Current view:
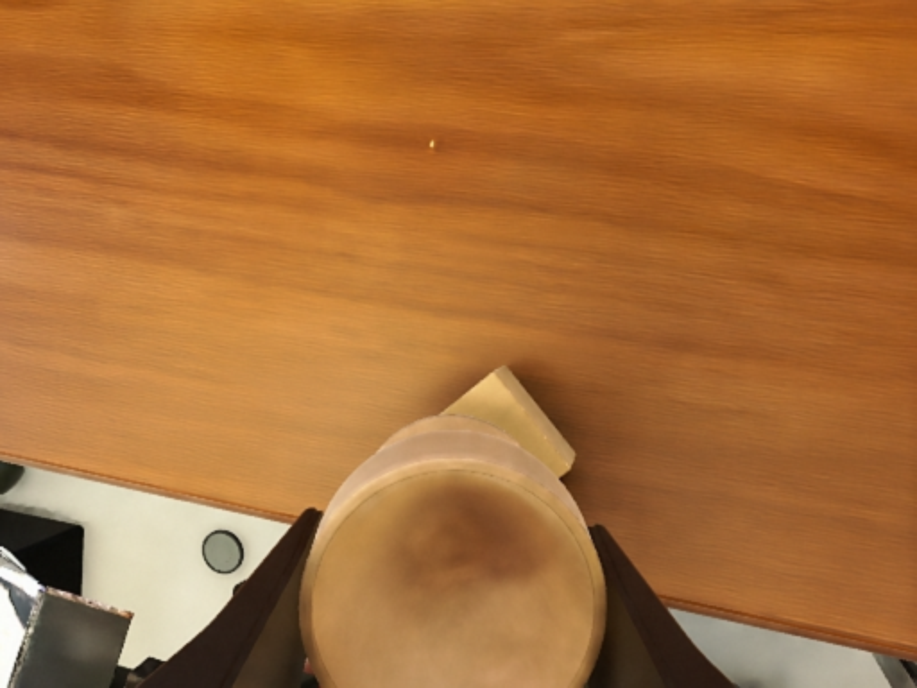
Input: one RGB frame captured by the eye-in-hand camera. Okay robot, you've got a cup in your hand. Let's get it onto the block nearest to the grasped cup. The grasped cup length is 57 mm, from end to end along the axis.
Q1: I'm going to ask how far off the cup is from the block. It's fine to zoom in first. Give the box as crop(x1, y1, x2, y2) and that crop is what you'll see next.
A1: crop(200, 228, 660, 688)
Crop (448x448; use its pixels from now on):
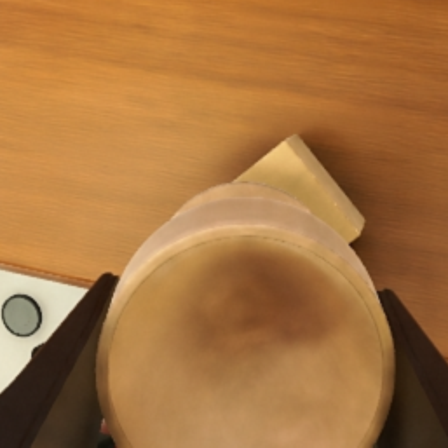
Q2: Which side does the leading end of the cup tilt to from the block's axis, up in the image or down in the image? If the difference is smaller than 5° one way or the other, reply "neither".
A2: neither
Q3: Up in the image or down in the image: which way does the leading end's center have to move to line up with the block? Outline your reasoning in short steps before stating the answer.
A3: Leading end at [243, 268], block at [276, 223]
Gap along the axis ≈ 7.2 mm
Pushed straight on, it lands at [251, 259]
Its miss has a component of 38.1 px down in the image
Scale that way ≈ 4.06 px/mm
Offset = 38.1 / 4.06 = 9.4 mm
=> Up
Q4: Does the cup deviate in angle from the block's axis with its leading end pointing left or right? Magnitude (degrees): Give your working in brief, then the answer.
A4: Leading end at [243, 268]
50 mm back along its center line: [245, 356]
If it were straight, that would be at [166, 357]
The difference has a component of 75.9 px right
At about 5.84 px/mm, that's 75.9 / 5.84 = 13.0 mm
Its tail end leans asin(13.0 / 50) = 15° that way, so its leading end points left
=> Left, 15°
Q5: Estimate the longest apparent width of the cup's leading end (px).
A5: 177 px
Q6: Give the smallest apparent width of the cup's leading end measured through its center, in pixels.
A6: 173 px
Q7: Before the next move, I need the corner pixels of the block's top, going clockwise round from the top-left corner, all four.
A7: [194, 211], [285, 138], [362, 235], [267, 305]
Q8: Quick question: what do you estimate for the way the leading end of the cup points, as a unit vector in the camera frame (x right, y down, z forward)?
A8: [-0.02, -0.07, 1.00]
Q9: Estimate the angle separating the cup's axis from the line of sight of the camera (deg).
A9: 16°
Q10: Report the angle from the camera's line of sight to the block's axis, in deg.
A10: 18°
